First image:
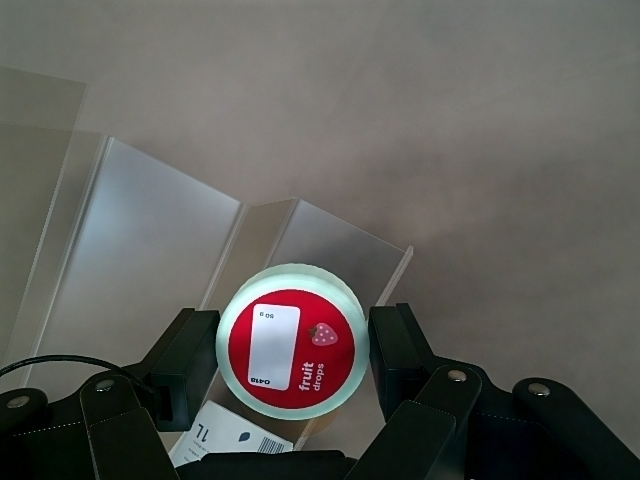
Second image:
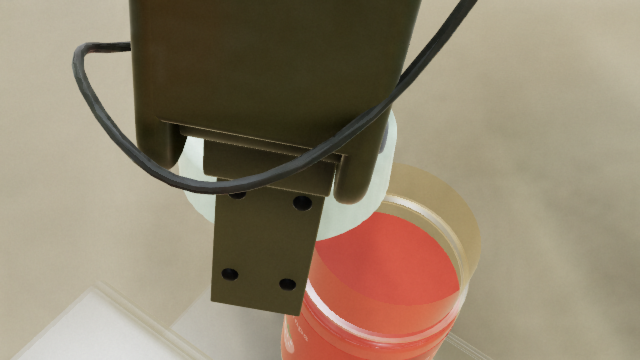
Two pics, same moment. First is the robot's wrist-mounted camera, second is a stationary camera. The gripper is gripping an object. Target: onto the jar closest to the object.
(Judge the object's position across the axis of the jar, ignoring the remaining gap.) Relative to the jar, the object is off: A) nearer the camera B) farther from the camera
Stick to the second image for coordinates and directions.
B
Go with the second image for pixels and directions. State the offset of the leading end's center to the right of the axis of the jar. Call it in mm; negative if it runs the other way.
-33
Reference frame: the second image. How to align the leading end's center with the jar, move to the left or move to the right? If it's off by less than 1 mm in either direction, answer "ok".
right
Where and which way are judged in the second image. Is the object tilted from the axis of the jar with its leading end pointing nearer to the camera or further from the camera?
nearer
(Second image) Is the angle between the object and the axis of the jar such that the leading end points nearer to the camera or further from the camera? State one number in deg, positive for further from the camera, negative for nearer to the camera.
-6.9
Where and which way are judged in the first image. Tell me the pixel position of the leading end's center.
[295, 331]
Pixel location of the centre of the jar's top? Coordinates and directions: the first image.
[288, 390]
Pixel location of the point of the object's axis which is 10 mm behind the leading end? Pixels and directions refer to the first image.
[293, 342]
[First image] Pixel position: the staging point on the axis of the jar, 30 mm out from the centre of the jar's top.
[271, 437]
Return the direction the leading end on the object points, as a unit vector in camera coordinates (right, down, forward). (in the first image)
[0.00, -0.16, 0.99]
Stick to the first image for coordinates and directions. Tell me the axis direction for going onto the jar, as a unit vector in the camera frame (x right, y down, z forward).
[0.13, -0.23, 0.96]
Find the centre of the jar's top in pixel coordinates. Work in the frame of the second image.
[396, 226]
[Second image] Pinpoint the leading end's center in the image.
[285, 167]
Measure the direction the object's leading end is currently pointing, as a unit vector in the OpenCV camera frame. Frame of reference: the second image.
[-0.07, 0.74, 0.67]
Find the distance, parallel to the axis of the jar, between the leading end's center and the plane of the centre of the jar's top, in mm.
9 mm
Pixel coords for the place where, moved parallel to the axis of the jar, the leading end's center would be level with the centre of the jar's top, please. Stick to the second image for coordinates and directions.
[282, 189]
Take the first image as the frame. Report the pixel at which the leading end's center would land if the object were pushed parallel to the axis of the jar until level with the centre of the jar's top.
[299, 321]
